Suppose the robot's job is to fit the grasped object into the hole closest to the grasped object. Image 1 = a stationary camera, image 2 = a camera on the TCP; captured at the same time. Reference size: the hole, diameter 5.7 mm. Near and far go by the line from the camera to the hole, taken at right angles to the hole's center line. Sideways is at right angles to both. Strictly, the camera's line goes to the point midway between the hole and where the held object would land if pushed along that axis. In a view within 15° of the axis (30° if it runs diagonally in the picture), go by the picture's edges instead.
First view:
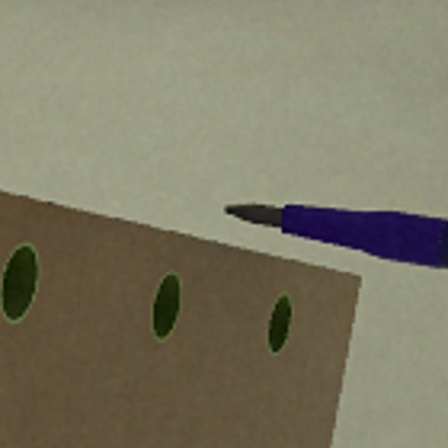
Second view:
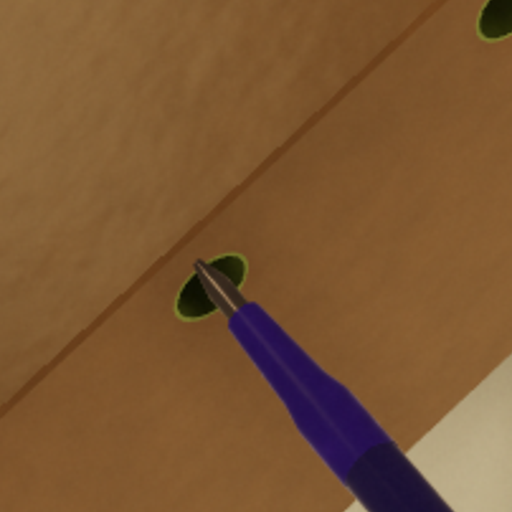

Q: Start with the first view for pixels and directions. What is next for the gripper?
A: Shift the grasped object 9.2 mm down in the image and 1.1 mm toward the camera. Then guide it straight in.
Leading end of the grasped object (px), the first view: (226, 209)
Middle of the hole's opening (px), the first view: (166, 306)
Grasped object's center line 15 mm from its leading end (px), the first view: (392, 235)
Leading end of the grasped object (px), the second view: (197, 262)
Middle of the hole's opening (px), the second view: (211, 287)
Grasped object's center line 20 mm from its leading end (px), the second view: (376, 471)
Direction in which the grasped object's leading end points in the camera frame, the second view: [-0.55, -0.55, 0.63]
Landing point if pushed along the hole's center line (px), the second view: (169, 230)
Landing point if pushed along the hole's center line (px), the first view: (190, 202)
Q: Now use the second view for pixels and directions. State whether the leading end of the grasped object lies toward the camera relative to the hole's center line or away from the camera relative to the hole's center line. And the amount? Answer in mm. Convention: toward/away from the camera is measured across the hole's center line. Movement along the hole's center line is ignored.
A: Toward, 9.3 mm
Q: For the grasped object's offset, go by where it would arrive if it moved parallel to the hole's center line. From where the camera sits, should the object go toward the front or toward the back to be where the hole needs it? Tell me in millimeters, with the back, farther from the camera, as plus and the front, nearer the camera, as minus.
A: +9.3 mm
